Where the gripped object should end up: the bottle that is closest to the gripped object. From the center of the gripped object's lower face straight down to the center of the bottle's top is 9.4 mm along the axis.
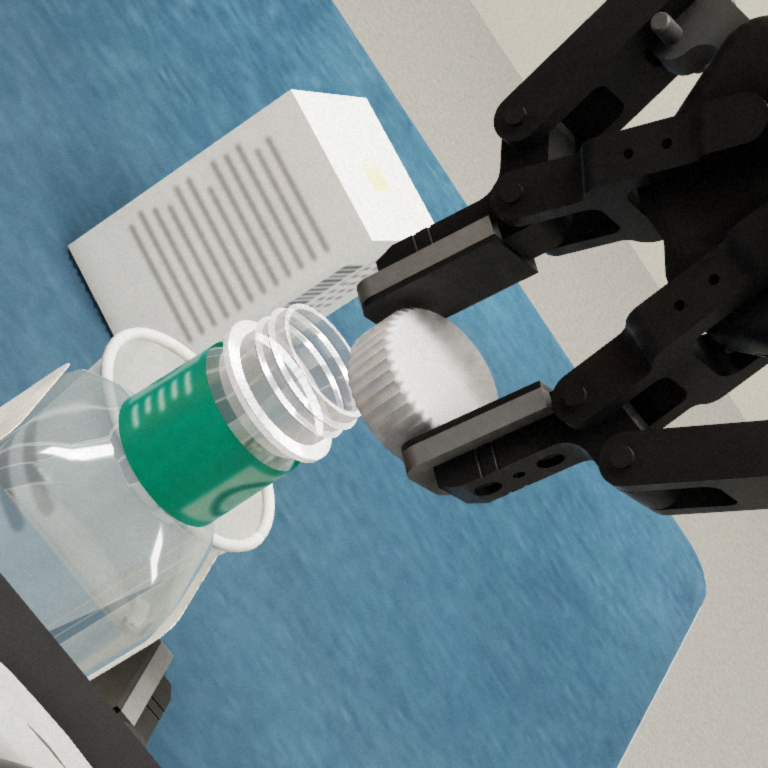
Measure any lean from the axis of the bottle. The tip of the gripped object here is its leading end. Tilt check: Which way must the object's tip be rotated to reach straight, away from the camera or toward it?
The tip must be rotated 11° toward the camera.
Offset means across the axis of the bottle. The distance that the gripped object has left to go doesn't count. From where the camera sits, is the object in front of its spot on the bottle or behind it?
behind
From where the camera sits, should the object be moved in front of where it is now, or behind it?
in front
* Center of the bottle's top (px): [327, 359]
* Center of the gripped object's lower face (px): [405, 401]
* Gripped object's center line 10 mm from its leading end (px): [434, 381]
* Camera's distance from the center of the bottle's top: 58.3 cm
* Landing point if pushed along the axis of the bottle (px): [373, 421]
